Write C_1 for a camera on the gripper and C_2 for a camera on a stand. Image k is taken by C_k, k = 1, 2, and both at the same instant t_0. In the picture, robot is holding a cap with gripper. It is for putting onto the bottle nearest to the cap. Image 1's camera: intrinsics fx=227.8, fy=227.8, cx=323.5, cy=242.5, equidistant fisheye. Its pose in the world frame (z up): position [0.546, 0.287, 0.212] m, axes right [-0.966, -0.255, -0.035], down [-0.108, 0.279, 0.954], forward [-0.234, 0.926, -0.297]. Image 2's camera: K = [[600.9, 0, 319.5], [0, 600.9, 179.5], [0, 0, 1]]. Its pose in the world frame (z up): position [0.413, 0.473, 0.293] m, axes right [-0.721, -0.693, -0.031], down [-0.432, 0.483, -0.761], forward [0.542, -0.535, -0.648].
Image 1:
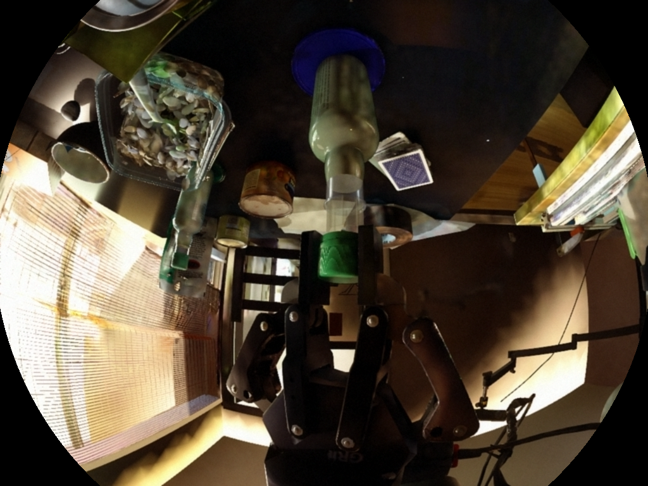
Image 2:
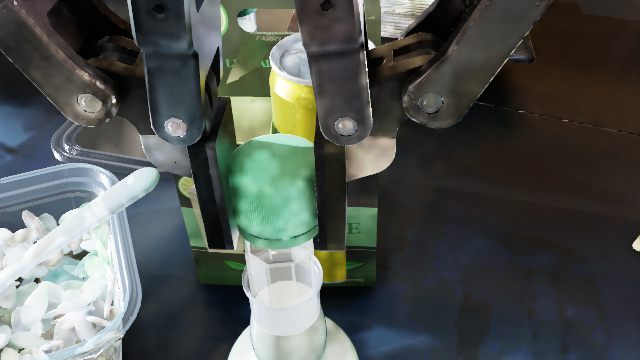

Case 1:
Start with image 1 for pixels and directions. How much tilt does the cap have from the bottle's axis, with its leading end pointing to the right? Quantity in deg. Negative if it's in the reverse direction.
1
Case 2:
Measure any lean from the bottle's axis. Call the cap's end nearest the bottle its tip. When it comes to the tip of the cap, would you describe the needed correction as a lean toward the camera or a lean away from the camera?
Toward
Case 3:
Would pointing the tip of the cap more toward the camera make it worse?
No
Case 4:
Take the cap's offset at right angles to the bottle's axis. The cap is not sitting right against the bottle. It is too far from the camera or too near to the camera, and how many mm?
Too near to the camera, by 3.0 mm.
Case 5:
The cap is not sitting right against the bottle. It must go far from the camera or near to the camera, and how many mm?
Far from the camera, by 3.0 mm.
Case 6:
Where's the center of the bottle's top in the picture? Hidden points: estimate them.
[345, 231]
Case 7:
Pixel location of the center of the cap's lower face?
[344, 240]
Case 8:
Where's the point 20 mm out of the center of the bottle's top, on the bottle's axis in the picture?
[344, 267]
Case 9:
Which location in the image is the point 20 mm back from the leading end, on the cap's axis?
[342, 277]
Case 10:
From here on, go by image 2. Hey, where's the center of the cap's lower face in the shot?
[280, 218]
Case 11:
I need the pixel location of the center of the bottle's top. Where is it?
[279, 241]
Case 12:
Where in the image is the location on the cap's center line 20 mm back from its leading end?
[275, 161]
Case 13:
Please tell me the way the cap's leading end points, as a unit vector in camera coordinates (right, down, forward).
[0.03, 0.79, 0.61]
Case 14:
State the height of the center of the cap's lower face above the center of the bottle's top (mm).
6.1 mm
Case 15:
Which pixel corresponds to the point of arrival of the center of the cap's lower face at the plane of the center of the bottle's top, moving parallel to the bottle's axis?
[282, 234]
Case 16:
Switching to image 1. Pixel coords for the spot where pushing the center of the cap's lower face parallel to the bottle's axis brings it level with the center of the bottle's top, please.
[344, 229]
